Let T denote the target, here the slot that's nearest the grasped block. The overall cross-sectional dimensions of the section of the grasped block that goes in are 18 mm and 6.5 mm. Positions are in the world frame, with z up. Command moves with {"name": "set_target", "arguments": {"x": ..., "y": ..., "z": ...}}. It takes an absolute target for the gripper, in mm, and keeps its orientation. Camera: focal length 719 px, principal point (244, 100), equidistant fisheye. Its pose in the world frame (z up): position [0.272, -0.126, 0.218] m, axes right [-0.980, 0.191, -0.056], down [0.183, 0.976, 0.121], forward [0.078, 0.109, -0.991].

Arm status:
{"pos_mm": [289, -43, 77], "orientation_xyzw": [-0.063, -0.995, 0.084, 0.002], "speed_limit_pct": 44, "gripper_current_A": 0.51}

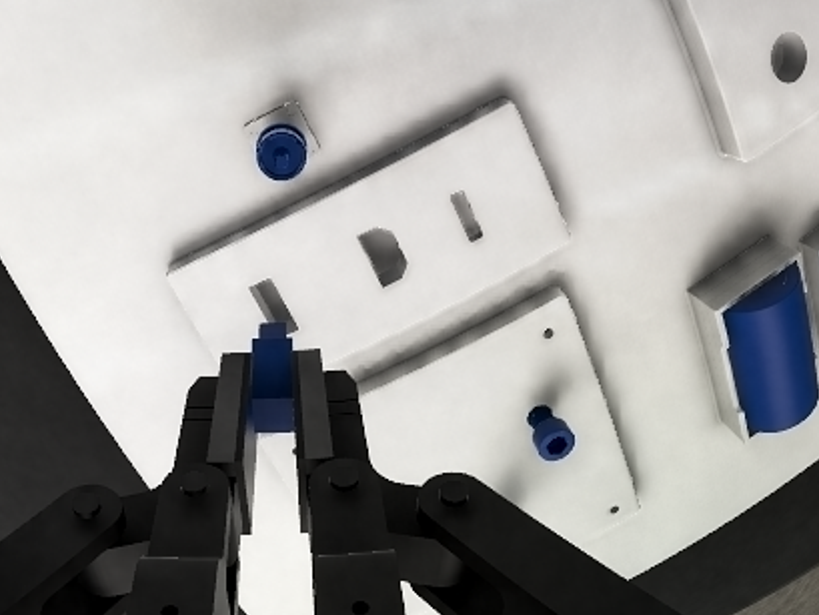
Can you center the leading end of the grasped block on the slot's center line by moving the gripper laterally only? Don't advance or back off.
{"name": "set_target", "arguments": {"x": 291, "y": -37, "z": 77}}
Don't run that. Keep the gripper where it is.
{"name": "set_target", "arguments": {"x": 289, "y": -43, "z": 77}}
